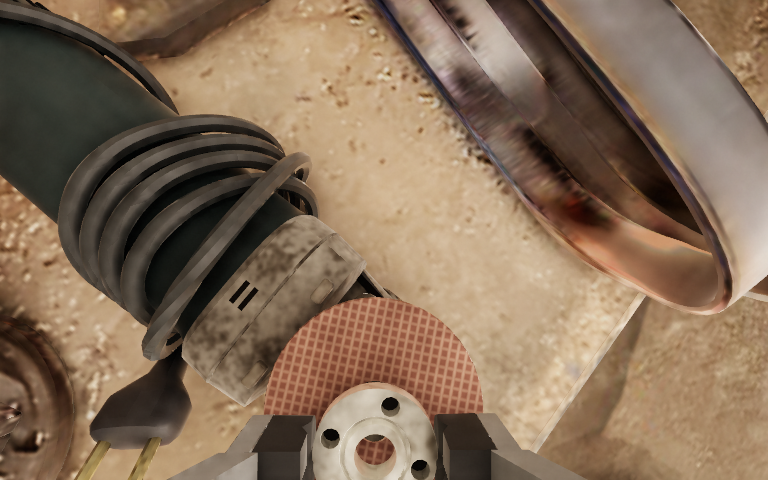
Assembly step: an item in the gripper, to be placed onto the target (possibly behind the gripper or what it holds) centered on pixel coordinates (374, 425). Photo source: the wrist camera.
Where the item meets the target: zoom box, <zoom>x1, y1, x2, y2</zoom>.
<zoom>290, 290, 480, 480</zoom>
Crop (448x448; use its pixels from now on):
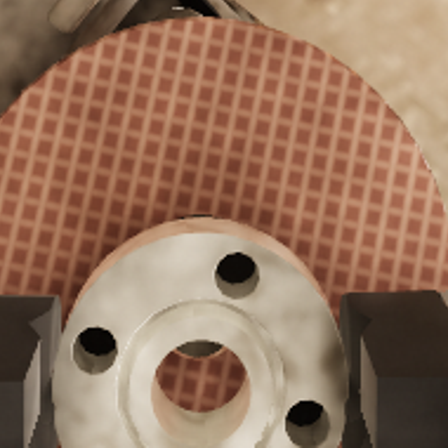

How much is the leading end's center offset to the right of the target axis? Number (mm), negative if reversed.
0

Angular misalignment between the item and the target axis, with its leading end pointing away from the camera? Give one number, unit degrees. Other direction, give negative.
-1

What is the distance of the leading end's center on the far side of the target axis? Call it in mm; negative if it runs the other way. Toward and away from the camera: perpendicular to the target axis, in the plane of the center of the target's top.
4
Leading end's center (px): (201, 362)
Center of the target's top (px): (199, 320)
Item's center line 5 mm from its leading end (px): (201, 387)
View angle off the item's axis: 25°
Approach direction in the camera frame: [-0.03, 0.13, 0.99]
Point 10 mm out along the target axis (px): (198, 364)
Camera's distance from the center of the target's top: 9.8 cm

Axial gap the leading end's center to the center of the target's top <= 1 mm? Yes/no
Yes
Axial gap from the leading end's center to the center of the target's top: 1 mm
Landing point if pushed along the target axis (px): (201, 359)
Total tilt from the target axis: 1°
